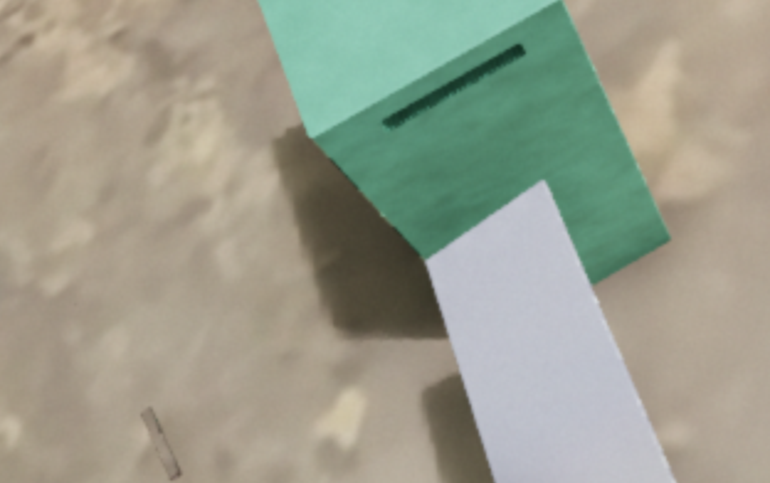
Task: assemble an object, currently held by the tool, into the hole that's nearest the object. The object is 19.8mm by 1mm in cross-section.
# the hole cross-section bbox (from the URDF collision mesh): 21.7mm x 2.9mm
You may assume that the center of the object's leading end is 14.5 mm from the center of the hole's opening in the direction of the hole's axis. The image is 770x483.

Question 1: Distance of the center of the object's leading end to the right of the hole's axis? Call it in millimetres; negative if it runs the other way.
-4.0
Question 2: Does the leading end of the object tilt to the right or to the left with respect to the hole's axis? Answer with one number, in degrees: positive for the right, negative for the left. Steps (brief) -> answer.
Leading end at (484, 222)
30 mm back along its center line: (561, 429)
If it were straight, that would be at (581, 423)
The difference has a component of 20.5 px to the left
At about 8.88 px/mm, that's 20.5 / 8.88 = 2.3 mm
Its back end leans asin(2.3 / 30) = 4° that way, so its leading end points to the right
Answer: 4
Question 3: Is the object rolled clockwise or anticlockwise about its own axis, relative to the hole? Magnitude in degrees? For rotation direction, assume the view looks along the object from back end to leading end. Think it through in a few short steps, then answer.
Across its leading end, its midline runs from (427, 261) to (543, 181)
Matched to the hole, that would run from (418, 254) to (550, 189)
So it's rolled about 14° anticlockwise
Answer: Anticlockwise, 14 deg
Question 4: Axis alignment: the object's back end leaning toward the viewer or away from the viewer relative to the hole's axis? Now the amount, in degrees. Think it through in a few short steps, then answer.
If it were straight, the object would be seen about 58° from end-on
It's seen about 56° from end-on
Its back end leans 58 - 56 = 2° toward the viewer, so its leading end points away from the viewer
Answer: Toward, 2 deg
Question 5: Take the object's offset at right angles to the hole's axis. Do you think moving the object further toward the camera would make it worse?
No
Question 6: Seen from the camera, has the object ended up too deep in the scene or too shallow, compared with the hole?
Too deep
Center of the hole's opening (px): (452, 88)
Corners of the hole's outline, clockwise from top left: (377, 122), (520, 42), (526, 54), (386, 133)
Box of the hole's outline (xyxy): [377, 42, 526, 133]
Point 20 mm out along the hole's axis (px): (510, 201)
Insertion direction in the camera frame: [-0.41, -0.66, 0.62]
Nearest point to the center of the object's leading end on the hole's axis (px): (493, 167)
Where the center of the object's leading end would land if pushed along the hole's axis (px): (446, 143)
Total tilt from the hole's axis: 5 deg
